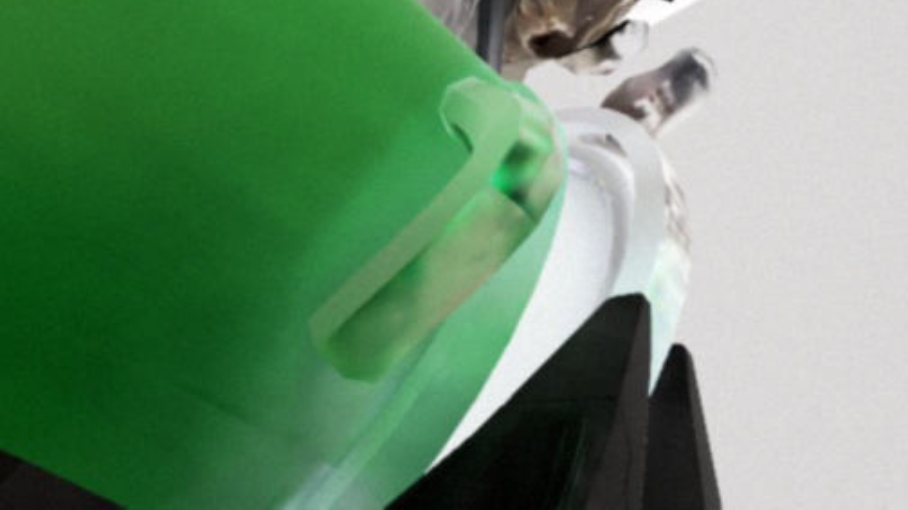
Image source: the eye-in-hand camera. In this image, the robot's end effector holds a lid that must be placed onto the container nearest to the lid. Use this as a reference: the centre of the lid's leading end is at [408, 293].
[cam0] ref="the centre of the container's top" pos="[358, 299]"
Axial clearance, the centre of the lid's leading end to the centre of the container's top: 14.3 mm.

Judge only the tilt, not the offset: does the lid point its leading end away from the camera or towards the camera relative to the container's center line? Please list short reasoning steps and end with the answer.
Leading end at [408, 293]
10 mm back along its center line: [426, 309]
If it were straight, that would be at [428, 307]
The difference has a component of 0.3 px away from the camera
At about 1.09 px/mm, that's 0.3 / 1.09 = 0.3 mm
Its tail end leans asin(0.3 / 10) = 2° that way, so its leading end points towards the camera
Final answer: towards

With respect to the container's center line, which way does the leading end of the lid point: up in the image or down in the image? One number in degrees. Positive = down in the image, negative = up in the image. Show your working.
Leading end at [408, 293]
10 mm back along its center line: [426, 309]
If it were straight, that would be at [428, 307]
The difference has a component of 2.8 px down in the image
At about 2.69 px/mm, that's 2.8 / 2.69 = 1.0 mm
Its tail end leans asin(1.0 / 10) = 6° that way, so its leading end points up in the image
Final answer: -6

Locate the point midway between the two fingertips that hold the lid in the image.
[643, 320]

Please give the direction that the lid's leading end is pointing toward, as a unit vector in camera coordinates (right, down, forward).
[-0.57, -0.70, -0.44]

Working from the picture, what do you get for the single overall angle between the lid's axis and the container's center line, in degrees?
6 degrees
